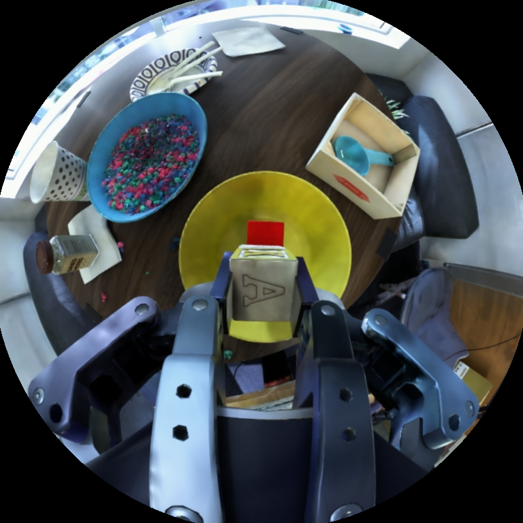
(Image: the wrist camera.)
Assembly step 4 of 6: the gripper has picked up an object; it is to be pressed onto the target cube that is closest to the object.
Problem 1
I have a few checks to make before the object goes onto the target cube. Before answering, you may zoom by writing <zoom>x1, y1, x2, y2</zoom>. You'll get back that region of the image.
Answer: <zoom>210, 230, 310, 330</zoom>
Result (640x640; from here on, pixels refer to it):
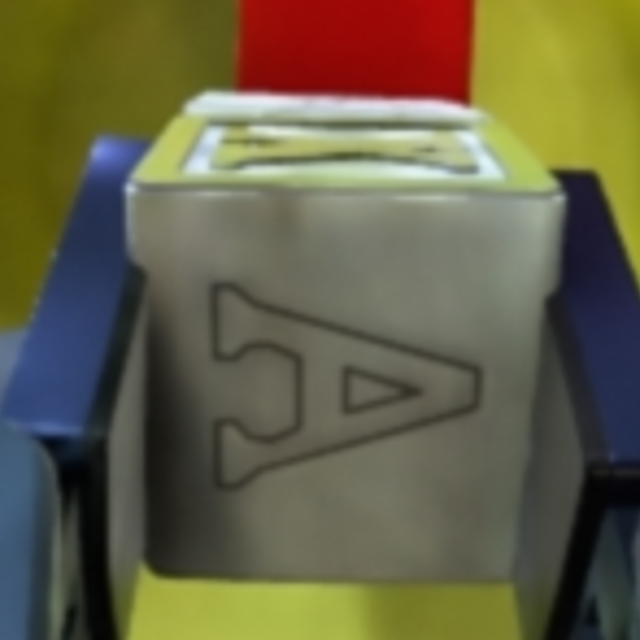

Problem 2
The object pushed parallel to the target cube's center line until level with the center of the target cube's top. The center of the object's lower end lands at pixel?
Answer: [333, 264]

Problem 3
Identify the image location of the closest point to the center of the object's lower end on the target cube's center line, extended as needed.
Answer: [337, 272]

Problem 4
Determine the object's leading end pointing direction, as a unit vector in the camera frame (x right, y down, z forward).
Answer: [-0.01, -0.24, 0.97]

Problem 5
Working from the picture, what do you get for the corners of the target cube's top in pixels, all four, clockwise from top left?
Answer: [181, 102], [496, 115], [478, 408], [175, 401]

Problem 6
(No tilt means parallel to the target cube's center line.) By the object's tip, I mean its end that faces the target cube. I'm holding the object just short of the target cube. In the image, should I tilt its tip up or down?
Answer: Down

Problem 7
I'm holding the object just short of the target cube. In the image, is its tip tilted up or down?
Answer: Up

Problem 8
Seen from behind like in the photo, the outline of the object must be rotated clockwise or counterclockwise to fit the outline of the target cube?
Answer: clockwise

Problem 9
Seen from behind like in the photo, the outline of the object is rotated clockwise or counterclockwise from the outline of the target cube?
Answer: counterclockwise

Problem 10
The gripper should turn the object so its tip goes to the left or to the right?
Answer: So the tip goes to the left.

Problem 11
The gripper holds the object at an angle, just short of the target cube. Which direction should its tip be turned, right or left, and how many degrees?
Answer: Left, 3 degrees

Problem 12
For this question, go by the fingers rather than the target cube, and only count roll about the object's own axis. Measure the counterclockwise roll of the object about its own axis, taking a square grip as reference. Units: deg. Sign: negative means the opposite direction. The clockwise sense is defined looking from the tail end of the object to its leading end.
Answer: 3

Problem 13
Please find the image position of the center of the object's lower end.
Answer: [337, 276]

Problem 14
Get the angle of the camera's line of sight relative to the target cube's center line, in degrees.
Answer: 11°

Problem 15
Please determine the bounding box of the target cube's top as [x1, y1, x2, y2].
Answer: [175, 102, 496, 408]

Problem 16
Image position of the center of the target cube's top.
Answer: [334, 260]

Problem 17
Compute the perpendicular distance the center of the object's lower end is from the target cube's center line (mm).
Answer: 0.4 mm
